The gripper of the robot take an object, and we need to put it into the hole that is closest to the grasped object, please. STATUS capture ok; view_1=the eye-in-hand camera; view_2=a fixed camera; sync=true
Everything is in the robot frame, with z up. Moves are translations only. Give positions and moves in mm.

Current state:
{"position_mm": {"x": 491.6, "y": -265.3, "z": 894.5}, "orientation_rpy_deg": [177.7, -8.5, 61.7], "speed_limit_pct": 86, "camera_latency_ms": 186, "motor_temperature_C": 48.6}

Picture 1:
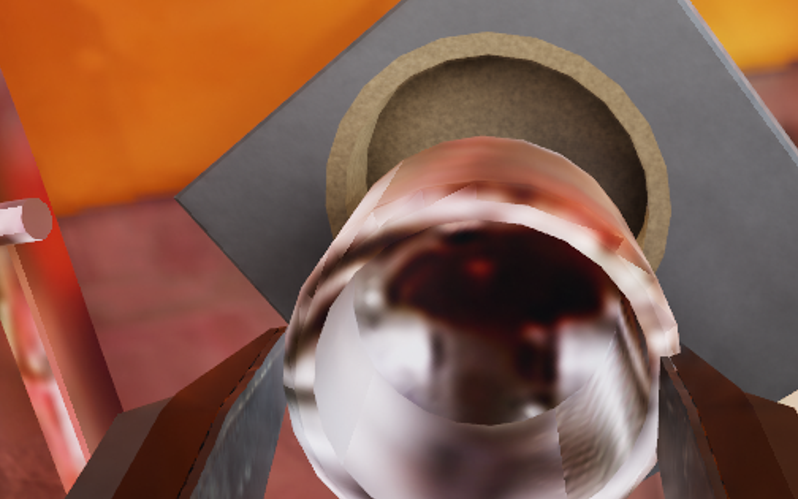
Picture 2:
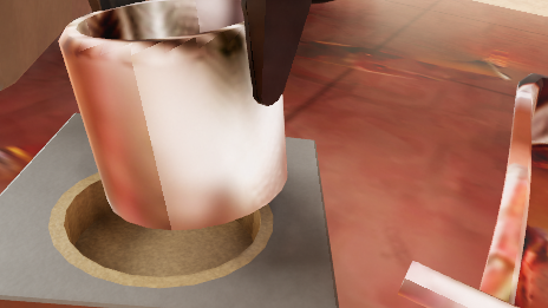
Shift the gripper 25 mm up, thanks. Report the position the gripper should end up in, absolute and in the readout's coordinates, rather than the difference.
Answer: {"x": 491.6, "y": -265.3, "z": 919.5}

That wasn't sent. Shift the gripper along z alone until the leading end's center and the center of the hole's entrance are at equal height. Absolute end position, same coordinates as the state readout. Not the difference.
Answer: {"x": 491.6, "y": -265.3, "z": 887.0}
